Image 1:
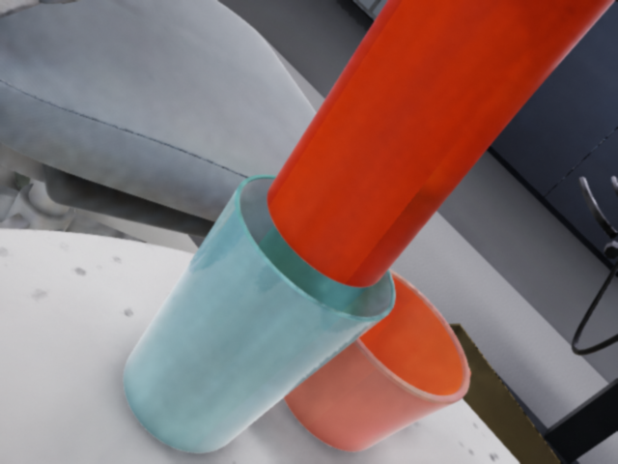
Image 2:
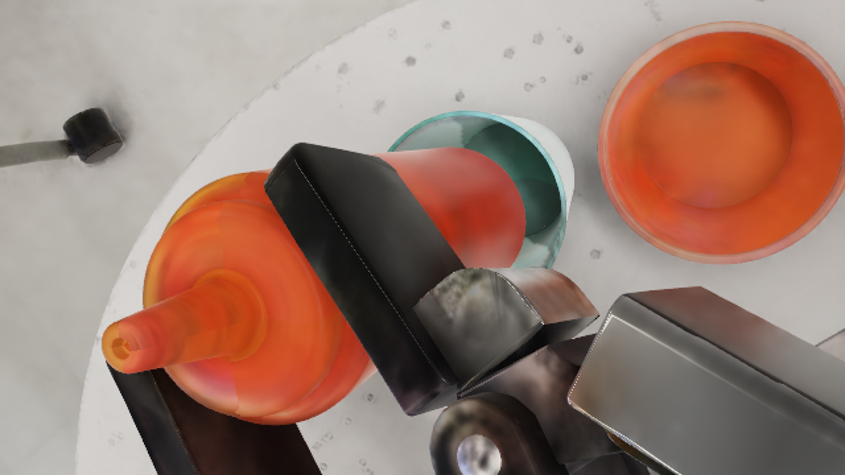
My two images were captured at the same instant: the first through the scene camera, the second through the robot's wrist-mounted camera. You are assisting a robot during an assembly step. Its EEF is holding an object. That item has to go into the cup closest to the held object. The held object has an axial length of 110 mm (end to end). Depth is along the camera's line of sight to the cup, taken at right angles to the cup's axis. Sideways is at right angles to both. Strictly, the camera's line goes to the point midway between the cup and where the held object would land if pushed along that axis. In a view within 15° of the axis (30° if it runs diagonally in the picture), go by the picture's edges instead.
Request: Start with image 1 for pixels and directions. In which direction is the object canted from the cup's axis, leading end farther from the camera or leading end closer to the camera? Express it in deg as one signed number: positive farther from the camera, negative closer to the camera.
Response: 1

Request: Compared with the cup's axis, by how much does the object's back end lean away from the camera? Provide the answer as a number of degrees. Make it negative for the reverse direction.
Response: -1

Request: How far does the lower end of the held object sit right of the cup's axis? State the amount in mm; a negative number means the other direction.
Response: -0.7

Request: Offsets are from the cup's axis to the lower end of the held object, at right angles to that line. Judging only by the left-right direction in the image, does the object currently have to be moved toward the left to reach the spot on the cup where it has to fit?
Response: No
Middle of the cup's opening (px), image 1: [319, 242]
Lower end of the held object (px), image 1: [323, 234]
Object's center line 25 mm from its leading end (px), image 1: [391, 157]
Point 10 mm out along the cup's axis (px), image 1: [344, 214]
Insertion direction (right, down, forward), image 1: [-0.58, 0.68, 0.44]
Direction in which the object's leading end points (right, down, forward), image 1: [-0.58, 0.67, 0.46]
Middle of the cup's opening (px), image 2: [463, 214]
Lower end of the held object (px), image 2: [454, 220]
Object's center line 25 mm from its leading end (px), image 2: [423, 241]
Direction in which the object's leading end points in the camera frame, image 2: [0.29, -0.19, 0.94]
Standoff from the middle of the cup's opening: 3.2 mm
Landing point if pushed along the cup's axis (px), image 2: [457, 218]
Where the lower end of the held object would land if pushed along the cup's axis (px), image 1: [315, 243]
